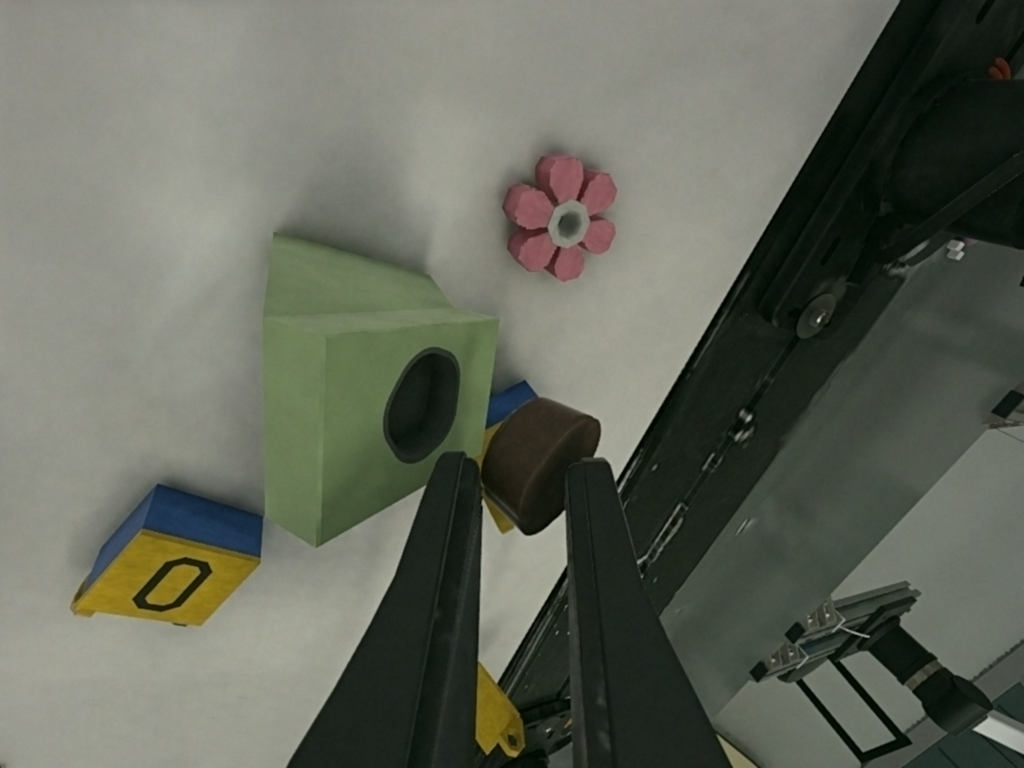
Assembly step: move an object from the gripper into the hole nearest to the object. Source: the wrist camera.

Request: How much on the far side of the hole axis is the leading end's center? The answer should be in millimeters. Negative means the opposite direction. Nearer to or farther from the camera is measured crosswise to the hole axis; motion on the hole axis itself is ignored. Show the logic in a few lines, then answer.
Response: Leading end at [506, 439], hole at [426, 405]
Gap along the axis ≈ 26.7 mm
Pushed straight in, it lands at [416, 406]
Its miss has a component of 9.4 px nearer to the camera
Scale that way ≈ 2.31 px/mm
Offset = 9.4 / 2.31 = 4.1 mm
=> -4.1

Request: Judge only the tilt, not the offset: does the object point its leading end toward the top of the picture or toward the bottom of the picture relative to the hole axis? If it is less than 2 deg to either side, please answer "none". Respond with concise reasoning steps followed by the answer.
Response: Leading end at [506, 439]
10 mm back along its center line: [540, 462]
If it were straight, that would be at [546, 453]
The difference has a component of 9.6 px toward the bottom of the picture
At about 4.66 px/mm, that's 9.6 / 4.66 = 2.1 mm
Its tail end leans asin(2.1 / 10) = 12° that way, so its leading end points toward the top of the picture
=> up

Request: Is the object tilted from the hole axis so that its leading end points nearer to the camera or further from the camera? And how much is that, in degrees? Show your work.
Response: Leading end at [506, 439]
10 mm back along its center line: [540, 462]
If it were straight, that would be at [546, 453]
The difference has a component of 1.2 px nearer to the camera
At about 1.52 px/mm, that's 1.2 / 1.52 = 0.8 mm
Its tail end leans asin(0.8 / 10) = 5° that way, so its leading end points further from the camera
=> further, 5 deg

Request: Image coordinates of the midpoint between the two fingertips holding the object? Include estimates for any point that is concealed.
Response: [525, 480]

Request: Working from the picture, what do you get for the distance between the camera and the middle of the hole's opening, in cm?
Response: 11.8 cm

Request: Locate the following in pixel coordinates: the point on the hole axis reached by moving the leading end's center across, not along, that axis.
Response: [514, 437]
